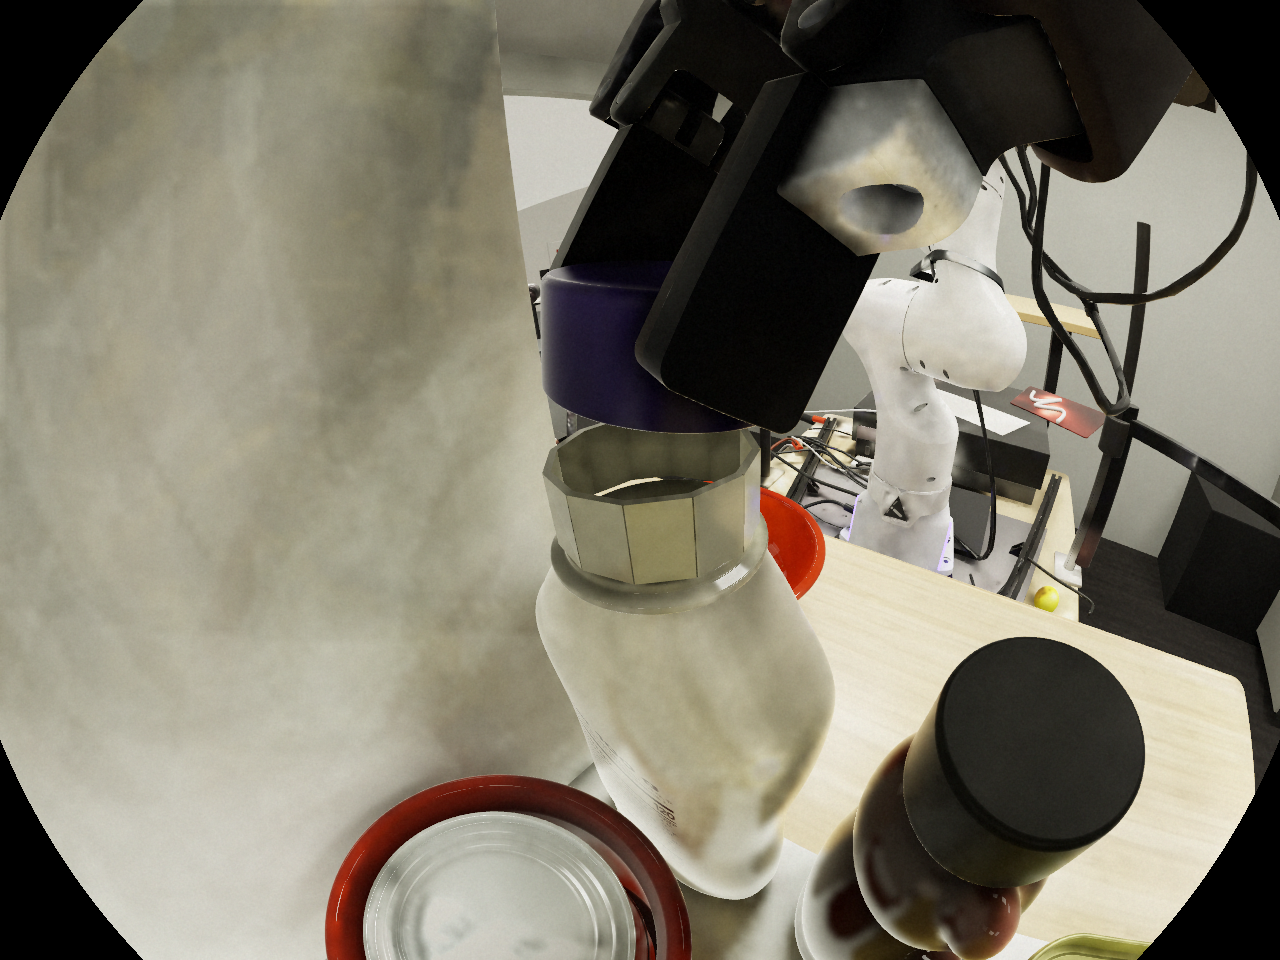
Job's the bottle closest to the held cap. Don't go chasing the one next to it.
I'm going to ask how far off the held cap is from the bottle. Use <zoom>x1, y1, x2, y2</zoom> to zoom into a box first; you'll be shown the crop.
<zoom>370, 240, 810, 680</zoom>
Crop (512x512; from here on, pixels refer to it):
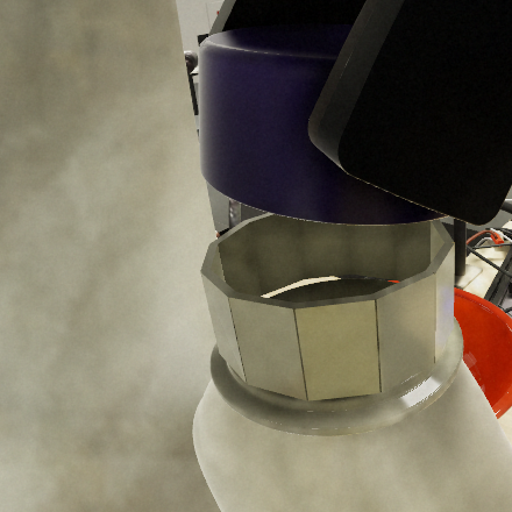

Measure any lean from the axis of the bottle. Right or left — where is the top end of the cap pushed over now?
It is pushed over to the right.

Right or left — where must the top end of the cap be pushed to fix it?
It must be pushed to the left.

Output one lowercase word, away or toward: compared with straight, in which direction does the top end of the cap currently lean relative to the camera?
toward

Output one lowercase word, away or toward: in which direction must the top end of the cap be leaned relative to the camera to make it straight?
away

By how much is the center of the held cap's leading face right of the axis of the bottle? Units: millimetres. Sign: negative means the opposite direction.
4.5

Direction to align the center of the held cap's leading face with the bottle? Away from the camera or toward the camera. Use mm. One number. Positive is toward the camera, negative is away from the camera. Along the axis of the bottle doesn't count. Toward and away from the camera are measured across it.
3.0

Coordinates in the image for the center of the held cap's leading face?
(349, 162)

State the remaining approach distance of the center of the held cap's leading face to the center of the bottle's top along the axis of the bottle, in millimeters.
10.6 mm

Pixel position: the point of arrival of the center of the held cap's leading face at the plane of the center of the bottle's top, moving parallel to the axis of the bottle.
(355, 231)

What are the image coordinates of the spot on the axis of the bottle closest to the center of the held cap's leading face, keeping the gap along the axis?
(317, 171)
